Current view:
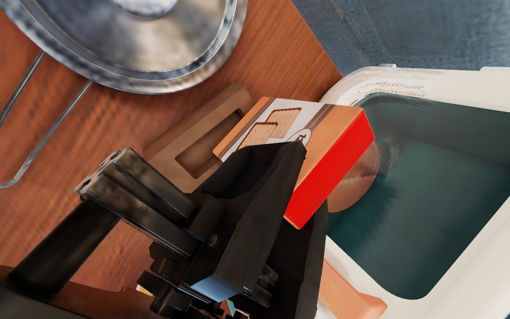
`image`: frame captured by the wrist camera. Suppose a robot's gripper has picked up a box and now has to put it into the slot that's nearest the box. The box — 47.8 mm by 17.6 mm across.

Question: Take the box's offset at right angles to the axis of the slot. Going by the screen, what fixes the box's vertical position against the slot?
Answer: Bring it lower

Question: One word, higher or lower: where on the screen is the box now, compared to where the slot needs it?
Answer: higher

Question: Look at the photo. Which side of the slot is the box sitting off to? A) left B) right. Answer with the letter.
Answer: B

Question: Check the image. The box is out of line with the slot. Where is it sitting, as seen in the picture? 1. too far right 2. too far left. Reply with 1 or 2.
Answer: 1

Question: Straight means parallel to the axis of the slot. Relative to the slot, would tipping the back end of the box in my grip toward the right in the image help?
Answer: No

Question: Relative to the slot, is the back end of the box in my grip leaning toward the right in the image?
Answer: Yes

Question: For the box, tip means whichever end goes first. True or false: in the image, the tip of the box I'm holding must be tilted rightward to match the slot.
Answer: True

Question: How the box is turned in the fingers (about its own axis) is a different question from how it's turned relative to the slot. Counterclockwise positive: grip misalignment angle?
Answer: +6°

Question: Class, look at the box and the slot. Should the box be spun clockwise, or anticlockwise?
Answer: clockwise

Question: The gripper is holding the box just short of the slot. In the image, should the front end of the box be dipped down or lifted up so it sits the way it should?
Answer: up

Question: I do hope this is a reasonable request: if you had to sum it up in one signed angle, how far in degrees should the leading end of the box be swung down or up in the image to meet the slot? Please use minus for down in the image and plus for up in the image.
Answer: +6°

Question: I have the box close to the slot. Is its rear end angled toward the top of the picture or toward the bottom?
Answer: Top
